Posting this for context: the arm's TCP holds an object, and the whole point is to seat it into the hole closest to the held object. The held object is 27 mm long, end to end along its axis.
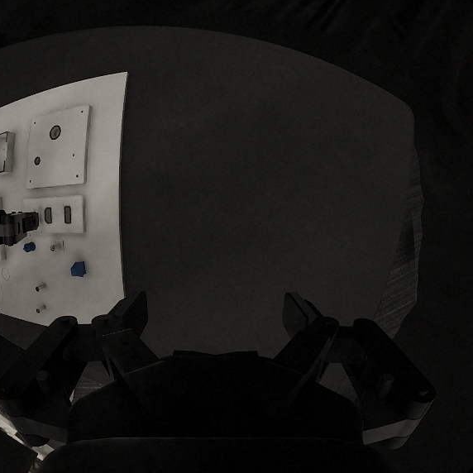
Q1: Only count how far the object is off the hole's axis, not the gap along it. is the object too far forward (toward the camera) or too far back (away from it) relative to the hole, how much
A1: too far forward, 4.8 mm
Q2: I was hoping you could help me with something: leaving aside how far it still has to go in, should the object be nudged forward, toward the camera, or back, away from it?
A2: back
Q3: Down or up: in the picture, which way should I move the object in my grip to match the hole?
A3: up
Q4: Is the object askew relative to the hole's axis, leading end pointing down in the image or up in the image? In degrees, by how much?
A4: Unclear from this view: probably between 23° up and 9° down. I'd look again from closer, or from another side.
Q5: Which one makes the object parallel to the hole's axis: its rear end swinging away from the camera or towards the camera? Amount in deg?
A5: Can't tell exactly from this view: probably between 5° towards and 27° away. I'd look again from closer, or from another side.
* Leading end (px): (36, 219)
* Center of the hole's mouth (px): (48, 215)
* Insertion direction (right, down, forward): [0.00, -0.14, 0.99]
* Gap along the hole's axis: 0.0311 m
